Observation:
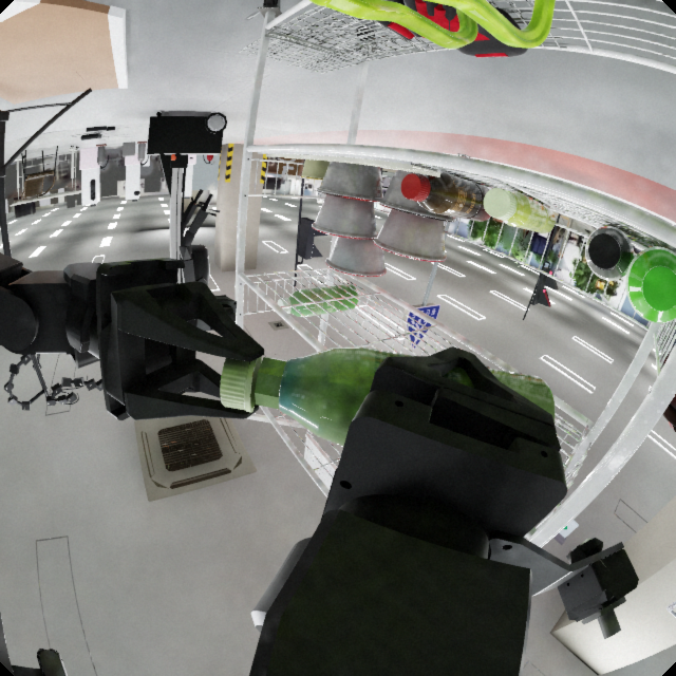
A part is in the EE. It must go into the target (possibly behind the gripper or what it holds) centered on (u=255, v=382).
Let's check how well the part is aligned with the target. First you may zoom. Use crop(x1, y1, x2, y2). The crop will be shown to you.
crop(200, 290, 370, 460)
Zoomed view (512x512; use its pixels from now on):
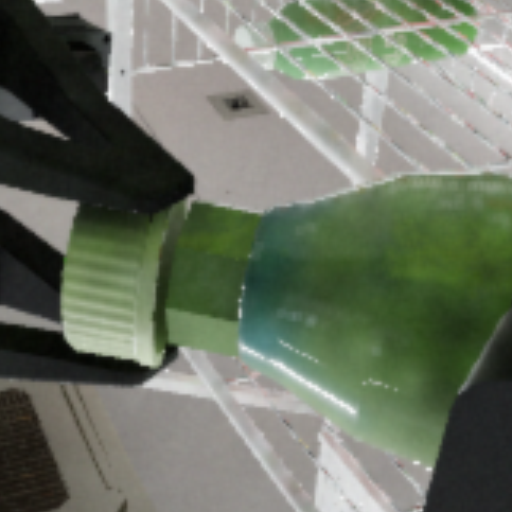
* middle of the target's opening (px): (168, 277)
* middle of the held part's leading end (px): (186, 270)
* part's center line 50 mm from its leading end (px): (468, 320)
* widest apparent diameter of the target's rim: 158 px
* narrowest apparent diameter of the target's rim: 25 px
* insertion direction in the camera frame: [-0.99, -0.13, -0.08]
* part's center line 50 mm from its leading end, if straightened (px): (468, 306)
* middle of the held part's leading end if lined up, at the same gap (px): (186, 279)
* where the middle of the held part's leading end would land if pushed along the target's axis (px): (168, 267)
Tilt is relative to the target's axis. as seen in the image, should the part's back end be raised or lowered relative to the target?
it should be raised.
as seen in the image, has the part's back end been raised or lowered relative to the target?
it's been lowered.
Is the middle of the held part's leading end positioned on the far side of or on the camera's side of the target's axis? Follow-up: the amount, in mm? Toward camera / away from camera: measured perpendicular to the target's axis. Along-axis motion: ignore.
Hard to tell from this view: probably between 4.0 mm to the camera's side and 11.0 mm to the far side. A closer look or another angle would help.
